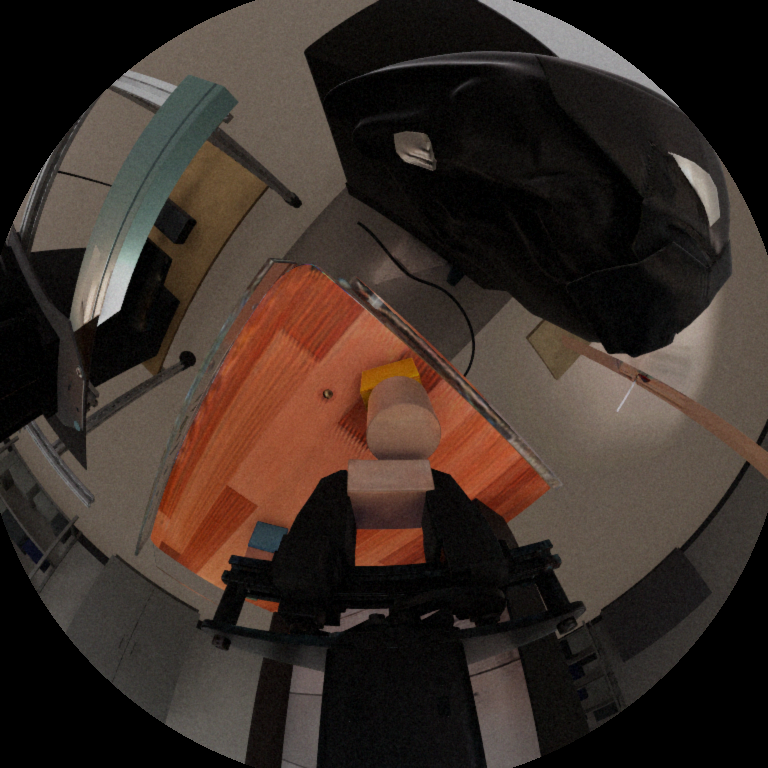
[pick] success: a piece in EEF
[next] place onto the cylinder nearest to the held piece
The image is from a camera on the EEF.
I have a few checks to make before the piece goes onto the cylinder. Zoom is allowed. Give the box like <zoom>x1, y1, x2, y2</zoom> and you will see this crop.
<zoom>300, 390, 480, 570</zoom>
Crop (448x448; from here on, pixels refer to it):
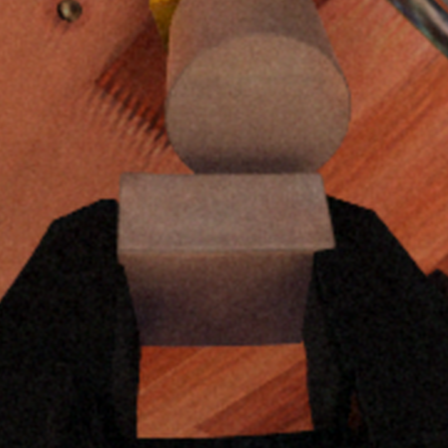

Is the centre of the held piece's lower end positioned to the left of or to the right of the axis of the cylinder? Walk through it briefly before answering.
Leading end at (215,229), cylinder at (259,119)
Gap along the axis ≈ 4.3 mm
Pushed straight on, it lands at (214,212)
Its miss has a component of 54.2 px to the left
Scale that way ≈ 6.29 px/mm
Offset = 54.2 / 6.29 = 8.6 mm
Final answer: left

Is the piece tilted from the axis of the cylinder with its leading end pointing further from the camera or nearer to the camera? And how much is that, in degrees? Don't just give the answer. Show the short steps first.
If it were straight, the piece would be seen about 41° from end-on
It's seen about 54° from end-on
Its tail end leans 54 - 41 = 13° further from the camera, so its leading end points nearer to the camera
Final answer: 13 deg nearer

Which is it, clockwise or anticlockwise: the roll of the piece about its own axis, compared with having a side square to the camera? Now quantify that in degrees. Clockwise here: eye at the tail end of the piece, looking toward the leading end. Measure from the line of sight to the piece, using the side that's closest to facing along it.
6 deg clockwise

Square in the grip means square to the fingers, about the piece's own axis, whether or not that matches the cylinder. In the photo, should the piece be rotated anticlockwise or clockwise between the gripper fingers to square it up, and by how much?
It should be rotated 6° anticlockwise between the fingers.

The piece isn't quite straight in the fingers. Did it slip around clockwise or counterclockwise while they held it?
It slipped around clockwise, 6 degrees.

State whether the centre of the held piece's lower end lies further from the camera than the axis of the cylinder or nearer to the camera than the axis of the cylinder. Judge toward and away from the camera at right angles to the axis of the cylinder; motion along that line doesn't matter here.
further

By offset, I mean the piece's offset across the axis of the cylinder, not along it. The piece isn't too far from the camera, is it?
Yes, it is.
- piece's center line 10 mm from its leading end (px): (218,280)
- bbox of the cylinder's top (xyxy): [165, 34, 353, 192]
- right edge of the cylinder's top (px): (353,108)
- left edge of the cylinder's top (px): (164,128)
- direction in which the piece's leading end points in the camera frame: [-0.05, -0.55, 0.83]
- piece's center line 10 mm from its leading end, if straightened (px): (217,272)
